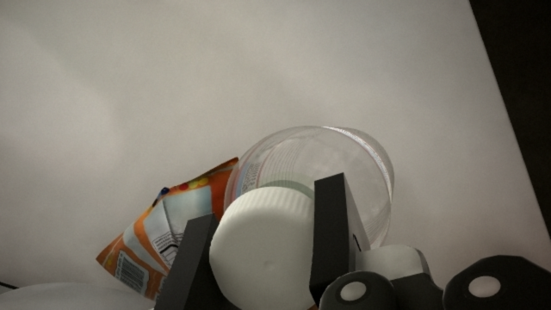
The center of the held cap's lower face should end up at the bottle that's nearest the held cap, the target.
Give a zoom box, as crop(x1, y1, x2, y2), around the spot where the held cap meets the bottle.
crop(150, 70, 390, 310)
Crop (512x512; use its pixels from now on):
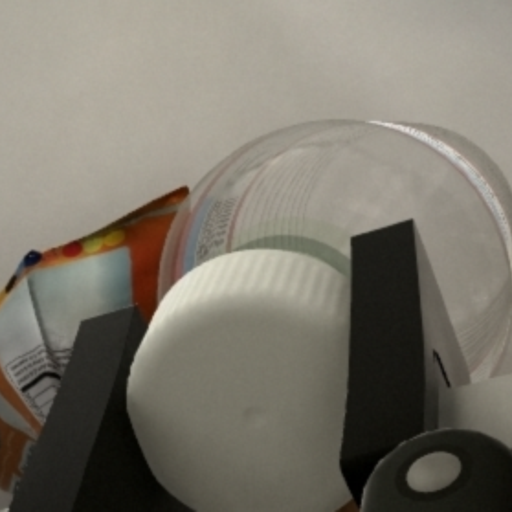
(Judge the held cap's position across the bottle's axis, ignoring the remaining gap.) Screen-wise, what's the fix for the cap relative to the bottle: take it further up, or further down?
Take it further down on the screen.
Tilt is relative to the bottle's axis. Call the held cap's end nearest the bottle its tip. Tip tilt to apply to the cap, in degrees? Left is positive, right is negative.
-5°
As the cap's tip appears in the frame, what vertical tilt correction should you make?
Tip tilted down
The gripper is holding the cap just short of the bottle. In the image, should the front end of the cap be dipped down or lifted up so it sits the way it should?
down
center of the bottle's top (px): [285, 333]
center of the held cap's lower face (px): [268, 367]
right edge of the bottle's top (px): [383, 337]
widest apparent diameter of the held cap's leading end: 252 px
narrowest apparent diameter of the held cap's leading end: 226 px
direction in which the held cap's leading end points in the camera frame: [0.13, -0.29, 0.95]
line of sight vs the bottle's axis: 16 deg
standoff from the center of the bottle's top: 38.4 mm
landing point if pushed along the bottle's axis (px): [329, 314]
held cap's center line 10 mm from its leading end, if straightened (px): [246, 386]
